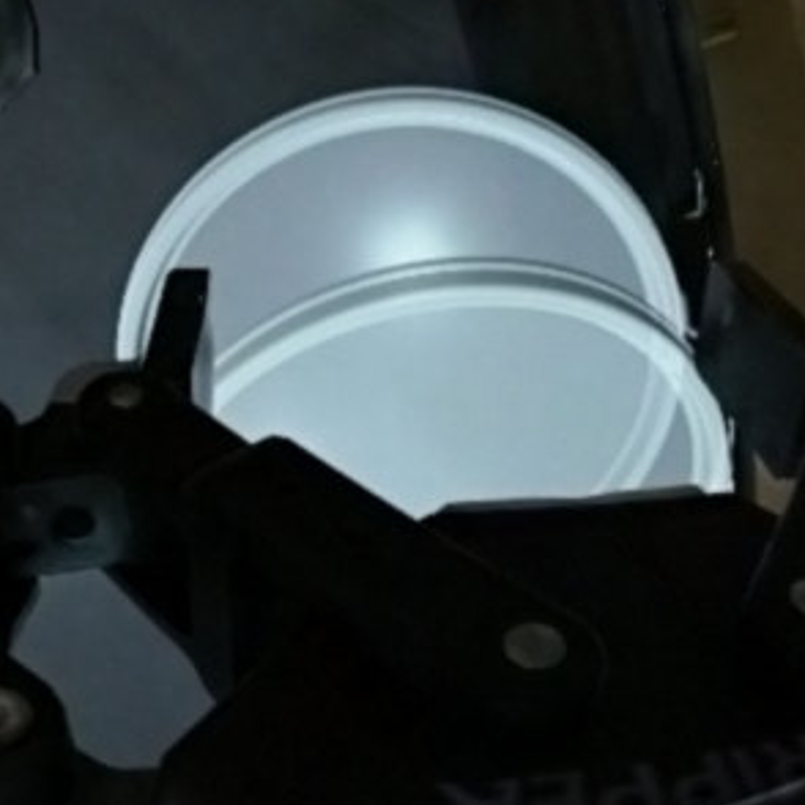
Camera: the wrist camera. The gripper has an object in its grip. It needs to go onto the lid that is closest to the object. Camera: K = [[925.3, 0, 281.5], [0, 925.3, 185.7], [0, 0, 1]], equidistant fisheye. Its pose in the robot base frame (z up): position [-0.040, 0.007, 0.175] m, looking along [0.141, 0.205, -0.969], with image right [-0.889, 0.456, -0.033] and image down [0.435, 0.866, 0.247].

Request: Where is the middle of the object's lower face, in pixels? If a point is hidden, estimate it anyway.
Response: [440, 519]

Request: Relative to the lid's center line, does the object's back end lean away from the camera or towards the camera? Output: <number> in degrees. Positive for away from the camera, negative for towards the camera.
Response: 9.6

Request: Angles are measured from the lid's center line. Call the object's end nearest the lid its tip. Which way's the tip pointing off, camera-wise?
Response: Toward the camera.

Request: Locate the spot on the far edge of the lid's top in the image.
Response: [453, 609]

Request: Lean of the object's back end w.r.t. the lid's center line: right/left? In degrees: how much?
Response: Right, 0.8°

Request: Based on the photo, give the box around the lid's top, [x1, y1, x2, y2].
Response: [114, 99, 687, 615]

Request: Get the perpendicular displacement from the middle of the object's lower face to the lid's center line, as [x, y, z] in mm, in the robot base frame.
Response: [-4.7, -24.0, 0.0]

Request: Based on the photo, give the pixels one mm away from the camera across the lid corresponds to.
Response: 4.4

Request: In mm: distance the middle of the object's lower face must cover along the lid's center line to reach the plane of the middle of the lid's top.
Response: 11.4 mm

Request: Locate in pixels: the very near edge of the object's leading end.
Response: [388, 267]

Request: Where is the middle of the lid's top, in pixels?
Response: [408, 392]

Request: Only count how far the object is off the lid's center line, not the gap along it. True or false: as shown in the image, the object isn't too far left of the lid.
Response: True

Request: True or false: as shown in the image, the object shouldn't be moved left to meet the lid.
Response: False

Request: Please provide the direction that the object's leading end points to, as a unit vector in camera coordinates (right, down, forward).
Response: [-0.02, -0.40, 0.92]

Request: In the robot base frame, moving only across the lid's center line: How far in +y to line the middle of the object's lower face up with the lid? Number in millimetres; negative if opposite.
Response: -24.0

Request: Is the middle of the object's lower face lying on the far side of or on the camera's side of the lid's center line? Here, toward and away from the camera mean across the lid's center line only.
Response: Far side

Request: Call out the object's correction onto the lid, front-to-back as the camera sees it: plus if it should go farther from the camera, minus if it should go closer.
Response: -24.5 mm
